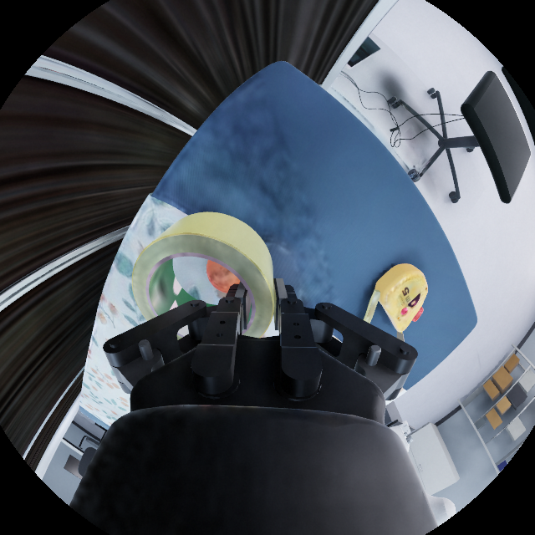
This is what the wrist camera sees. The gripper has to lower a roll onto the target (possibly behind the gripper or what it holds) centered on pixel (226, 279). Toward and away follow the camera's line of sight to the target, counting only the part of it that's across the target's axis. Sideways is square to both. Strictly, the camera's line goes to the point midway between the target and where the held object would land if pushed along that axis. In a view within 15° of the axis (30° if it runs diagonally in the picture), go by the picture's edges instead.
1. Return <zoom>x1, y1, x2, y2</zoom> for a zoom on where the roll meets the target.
<zoom>130, 160, 330, 360</zoom>
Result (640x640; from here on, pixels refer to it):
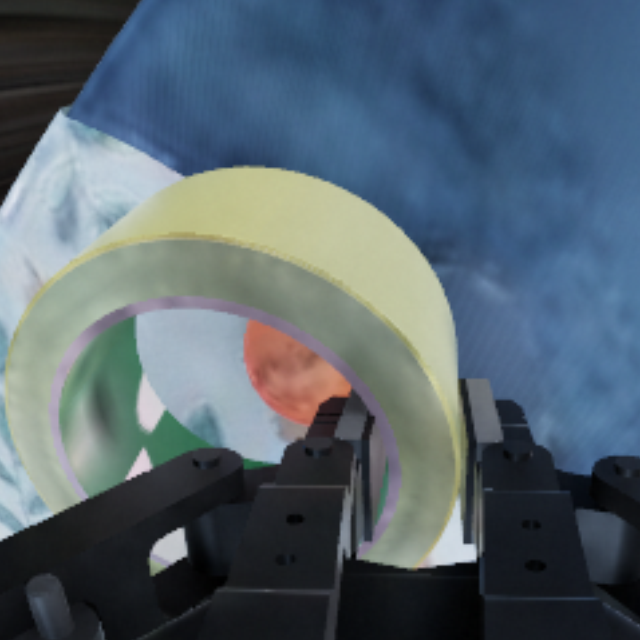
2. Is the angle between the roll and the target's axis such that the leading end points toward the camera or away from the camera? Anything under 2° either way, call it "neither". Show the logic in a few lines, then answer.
Leading end at [263, 355]
30 mm back along its center line: [234, 419]
If it were straight, that would be at [232, 406]
The difference has a component of 10.6 px away from the camera
At about 3.6 px/mm, that's 10.6 / 3.6 = 2.9 mm
Its back end leans asin(2.9 / 30) = 6° that way, so its leading end points toward the camera
So: toward
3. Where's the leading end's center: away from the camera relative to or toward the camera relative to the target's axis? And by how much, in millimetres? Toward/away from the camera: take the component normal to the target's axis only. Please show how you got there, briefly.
Leading end at [263, 355], target at [306, 382]
Gap along the axis ≈ 8.0 mm
Pushed straight on, it lands at [269, 343]
Its miss has a component of 17.5 px toward the camera
Scale that way ≈ 3.15 px/mm
Offset = 17.5 / 3.15 = 5.6 mm
So: toward, 5.6 mm
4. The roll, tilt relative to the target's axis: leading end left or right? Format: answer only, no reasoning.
left
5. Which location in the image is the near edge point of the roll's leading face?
[347, 189]
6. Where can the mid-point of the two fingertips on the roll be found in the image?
[421, 429]
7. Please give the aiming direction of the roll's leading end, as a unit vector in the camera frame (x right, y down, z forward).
[0.00, -0.48, 0.88]
